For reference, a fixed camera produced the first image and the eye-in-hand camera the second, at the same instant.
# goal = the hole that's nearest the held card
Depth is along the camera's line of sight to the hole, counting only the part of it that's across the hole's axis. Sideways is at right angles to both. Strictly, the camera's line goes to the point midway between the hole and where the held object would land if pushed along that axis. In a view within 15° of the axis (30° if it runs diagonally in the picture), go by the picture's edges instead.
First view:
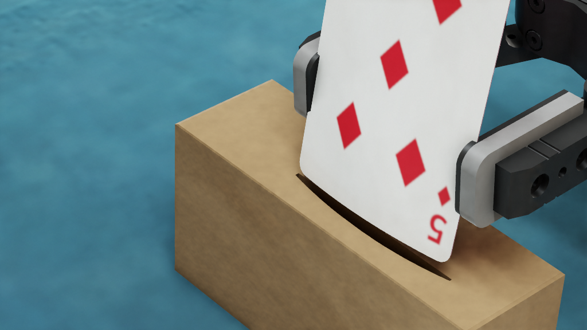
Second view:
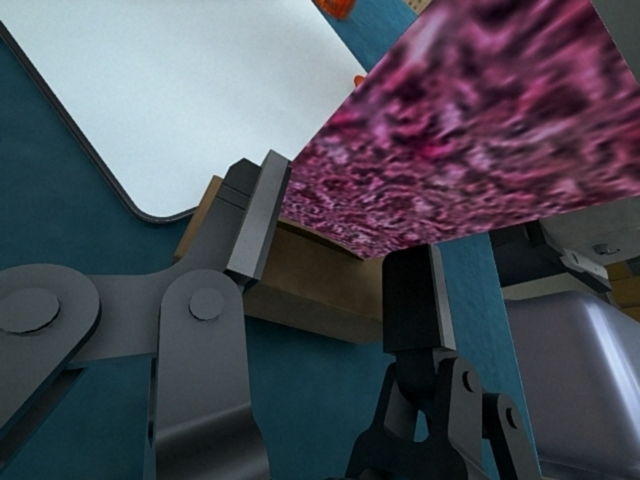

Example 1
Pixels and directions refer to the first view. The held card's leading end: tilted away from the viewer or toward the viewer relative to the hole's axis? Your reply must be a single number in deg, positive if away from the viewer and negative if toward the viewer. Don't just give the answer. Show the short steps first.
Leading end at (366, 217)
50 mm back along its center line: (402, 39)
If it were straight, that would be at (380, 53)
The difference has a component of 19.4 px away from the viewer
At about 2.25 px/mm, that's 19.4 / 2.25 = 8.6 mm
Its back end leans asin(8.6 / 50) = 10° that way, so its leading end points toward the viewer
Answer: -10
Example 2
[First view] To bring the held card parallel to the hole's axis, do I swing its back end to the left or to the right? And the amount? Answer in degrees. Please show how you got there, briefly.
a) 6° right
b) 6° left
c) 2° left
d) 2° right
Leading end at (366, 217)
50 mm back along its center line: (402, 39)
If it were straight, that would be at (380, 53)
The difference has a component of 21.3 px to the right
At about 4.15 px/mm, that's 21.3 / 4.15 = 5.1 mm
Its back end leans asin(5.1 / 50) = 6° that way, so its leading end points to the left
Answer: b
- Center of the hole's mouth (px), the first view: (366, 227)
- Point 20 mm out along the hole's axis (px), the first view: (372, 165)
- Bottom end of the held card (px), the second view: (315, 233)
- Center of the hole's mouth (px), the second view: (311, 236)
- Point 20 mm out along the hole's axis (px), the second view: (336, 214)
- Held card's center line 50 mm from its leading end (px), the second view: (410, 188)
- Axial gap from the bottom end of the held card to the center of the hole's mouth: 3.4 mm
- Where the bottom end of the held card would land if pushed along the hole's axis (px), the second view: (312, 236)
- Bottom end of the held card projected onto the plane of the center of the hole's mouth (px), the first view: (365, 227)
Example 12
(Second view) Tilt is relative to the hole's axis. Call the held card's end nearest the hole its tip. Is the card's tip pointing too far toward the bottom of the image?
No
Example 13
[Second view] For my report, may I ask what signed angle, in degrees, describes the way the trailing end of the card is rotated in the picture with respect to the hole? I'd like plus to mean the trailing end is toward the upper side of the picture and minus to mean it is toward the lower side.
-8°
